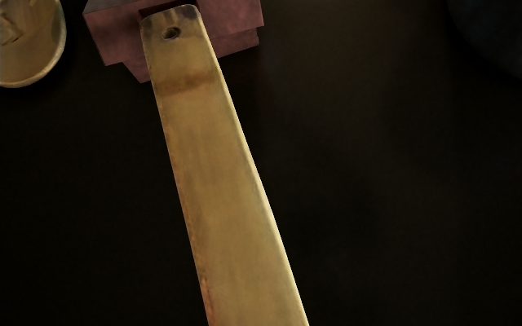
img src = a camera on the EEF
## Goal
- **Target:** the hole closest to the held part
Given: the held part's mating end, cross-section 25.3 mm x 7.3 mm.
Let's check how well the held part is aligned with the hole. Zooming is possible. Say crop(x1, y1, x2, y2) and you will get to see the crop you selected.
crop(30, 0, 280, 250)
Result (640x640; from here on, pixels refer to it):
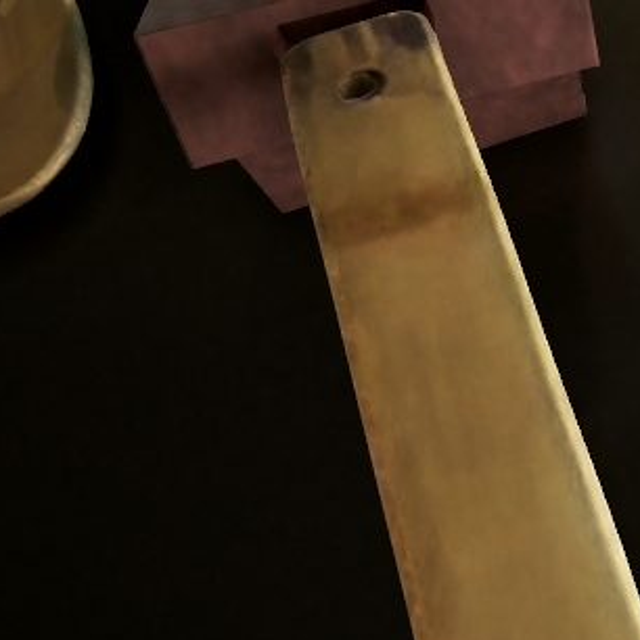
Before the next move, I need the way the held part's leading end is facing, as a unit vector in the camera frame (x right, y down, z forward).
[-0.29, -0.77, 0.56]
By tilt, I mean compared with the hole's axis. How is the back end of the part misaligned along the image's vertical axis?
Tilted down
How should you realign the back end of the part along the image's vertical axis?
Tilt it up
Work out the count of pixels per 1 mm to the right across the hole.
6.2
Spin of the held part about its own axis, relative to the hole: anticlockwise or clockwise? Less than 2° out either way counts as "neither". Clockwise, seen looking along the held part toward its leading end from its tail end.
Anticlockwise
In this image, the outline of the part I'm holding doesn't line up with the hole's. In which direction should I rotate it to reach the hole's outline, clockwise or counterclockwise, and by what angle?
Clockwise, 3°.
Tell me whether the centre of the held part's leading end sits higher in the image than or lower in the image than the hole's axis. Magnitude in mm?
Higher, 0.5 mm
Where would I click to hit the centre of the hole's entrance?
(354, 34)
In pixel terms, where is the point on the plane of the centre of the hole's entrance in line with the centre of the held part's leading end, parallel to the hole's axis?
(354, 31)
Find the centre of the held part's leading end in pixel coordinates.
(355, 36)
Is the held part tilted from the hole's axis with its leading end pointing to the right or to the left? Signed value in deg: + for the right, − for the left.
-4
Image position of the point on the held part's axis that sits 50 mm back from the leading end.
(415, 246)
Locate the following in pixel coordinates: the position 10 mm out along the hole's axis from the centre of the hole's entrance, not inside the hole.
(357, 51)
